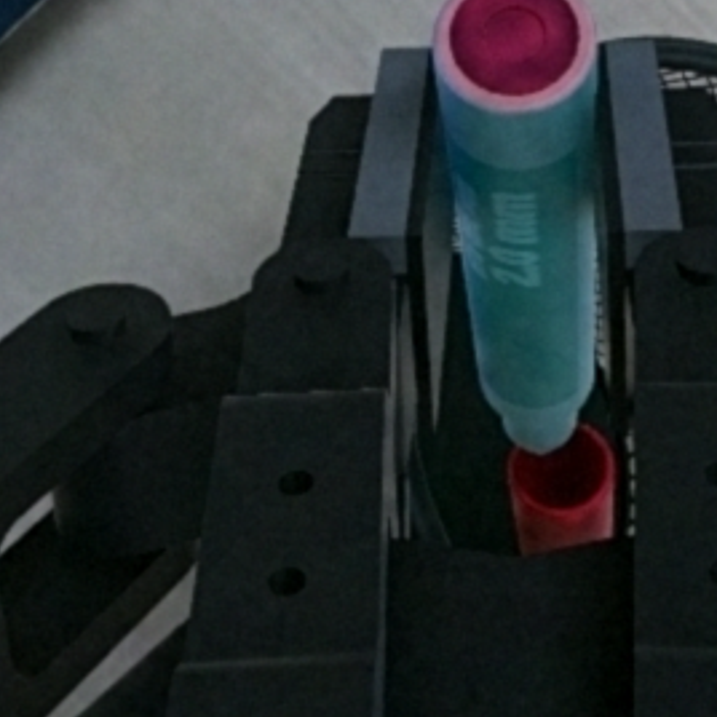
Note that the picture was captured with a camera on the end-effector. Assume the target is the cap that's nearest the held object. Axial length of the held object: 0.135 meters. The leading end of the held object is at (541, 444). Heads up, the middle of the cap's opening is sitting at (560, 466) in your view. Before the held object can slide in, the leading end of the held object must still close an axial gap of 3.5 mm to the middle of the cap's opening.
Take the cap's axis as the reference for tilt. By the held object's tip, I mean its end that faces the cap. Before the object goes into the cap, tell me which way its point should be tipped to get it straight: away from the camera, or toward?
Toward

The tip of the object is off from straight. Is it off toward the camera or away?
away

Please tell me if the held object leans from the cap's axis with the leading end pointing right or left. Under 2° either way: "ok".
ok

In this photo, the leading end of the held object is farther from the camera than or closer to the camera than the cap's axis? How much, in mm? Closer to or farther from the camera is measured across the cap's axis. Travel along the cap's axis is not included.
Farther, 2.0 mm

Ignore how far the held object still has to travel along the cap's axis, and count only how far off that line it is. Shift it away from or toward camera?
Toward

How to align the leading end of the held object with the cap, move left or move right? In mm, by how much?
Right, 2.8 mm
